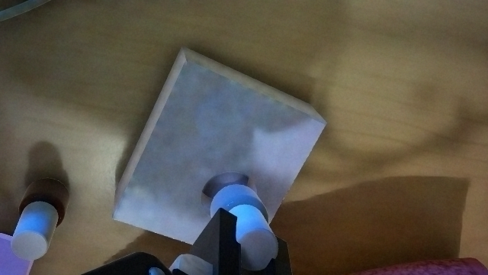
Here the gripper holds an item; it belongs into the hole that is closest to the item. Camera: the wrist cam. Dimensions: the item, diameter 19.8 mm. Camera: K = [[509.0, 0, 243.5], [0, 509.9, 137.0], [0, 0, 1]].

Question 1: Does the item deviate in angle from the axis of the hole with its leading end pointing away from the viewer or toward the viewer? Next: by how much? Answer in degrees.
11° away
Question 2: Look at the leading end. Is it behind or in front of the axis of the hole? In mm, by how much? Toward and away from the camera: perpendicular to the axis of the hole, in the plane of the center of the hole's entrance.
10.7 mm in front
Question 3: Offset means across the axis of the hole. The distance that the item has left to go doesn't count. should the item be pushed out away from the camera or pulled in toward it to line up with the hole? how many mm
pushed out away from the camera, 10.7 mm
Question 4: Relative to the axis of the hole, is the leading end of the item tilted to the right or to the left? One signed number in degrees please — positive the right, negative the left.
-3
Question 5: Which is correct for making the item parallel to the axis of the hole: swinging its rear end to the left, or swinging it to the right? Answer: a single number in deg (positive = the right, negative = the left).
-3
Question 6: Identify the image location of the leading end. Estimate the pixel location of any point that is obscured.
(235, 208)
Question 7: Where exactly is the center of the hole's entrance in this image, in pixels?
(229, 196)
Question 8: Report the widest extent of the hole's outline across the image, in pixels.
57
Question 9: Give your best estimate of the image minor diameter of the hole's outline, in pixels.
49
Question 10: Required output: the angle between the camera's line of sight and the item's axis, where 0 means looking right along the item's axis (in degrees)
20
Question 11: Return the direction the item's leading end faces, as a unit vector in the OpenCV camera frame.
[-0.18, -0.18, 0.97]
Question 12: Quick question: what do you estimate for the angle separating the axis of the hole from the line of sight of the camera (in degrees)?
30
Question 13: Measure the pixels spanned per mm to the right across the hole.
2.2
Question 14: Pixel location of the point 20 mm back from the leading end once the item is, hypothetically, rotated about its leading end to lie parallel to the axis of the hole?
(244, 236)
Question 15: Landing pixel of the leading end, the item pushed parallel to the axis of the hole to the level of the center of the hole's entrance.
(225, 175)
